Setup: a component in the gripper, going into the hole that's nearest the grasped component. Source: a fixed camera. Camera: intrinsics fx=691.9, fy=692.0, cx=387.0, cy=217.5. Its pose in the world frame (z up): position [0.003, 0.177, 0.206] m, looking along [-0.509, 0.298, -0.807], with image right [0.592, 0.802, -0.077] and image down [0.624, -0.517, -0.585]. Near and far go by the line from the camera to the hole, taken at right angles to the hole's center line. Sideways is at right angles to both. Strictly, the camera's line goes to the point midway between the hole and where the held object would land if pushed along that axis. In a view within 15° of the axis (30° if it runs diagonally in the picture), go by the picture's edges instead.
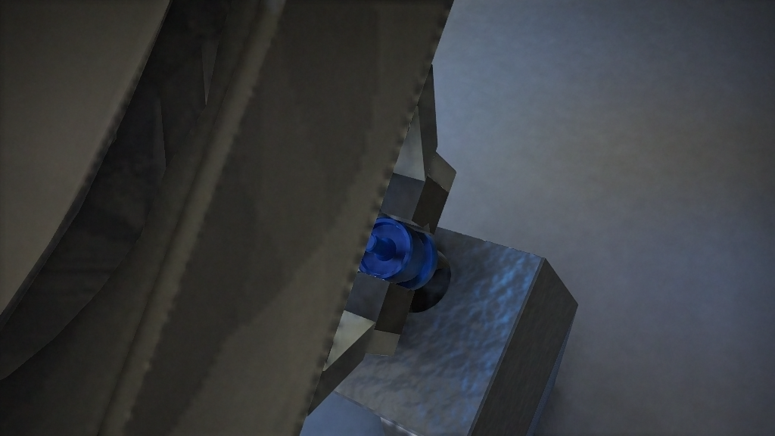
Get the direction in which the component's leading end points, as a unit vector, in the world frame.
[-0.09, 0.47, -0.88]
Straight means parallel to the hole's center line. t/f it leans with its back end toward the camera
true
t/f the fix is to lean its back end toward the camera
false
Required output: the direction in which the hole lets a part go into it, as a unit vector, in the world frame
[0.13, 0.37, -0.92]
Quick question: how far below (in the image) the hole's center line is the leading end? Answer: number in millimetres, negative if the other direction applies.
-1.9
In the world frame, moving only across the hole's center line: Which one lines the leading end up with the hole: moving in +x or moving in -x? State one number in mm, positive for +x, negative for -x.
3.6
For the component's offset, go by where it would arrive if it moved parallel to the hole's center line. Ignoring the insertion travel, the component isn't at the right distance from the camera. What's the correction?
Bring it closer to the camera.
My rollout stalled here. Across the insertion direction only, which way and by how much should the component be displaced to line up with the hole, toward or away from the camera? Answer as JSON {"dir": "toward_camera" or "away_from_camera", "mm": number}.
{"dir": "toward_camera", "mm": 3.5}
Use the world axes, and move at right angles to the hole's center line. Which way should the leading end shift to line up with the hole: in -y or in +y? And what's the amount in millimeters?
-y, 1.6 mm
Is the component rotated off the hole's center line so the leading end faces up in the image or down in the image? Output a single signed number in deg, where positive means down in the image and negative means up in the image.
-7
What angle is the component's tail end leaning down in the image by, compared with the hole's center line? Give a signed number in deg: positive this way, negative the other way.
7
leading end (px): (408, 259)
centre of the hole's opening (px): (418, 279)
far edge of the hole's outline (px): (396, 260)
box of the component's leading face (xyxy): [379, 228, 438, 291]
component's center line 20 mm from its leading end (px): (373, 243)
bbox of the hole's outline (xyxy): [387, 247, 450, 312]
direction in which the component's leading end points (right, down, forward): [0.38, 0.22, 0.90]
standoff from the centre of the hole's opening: 3.3 mm
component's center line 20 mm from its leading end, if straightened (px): (367, 223)
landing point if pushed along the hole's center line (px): (414, 264)
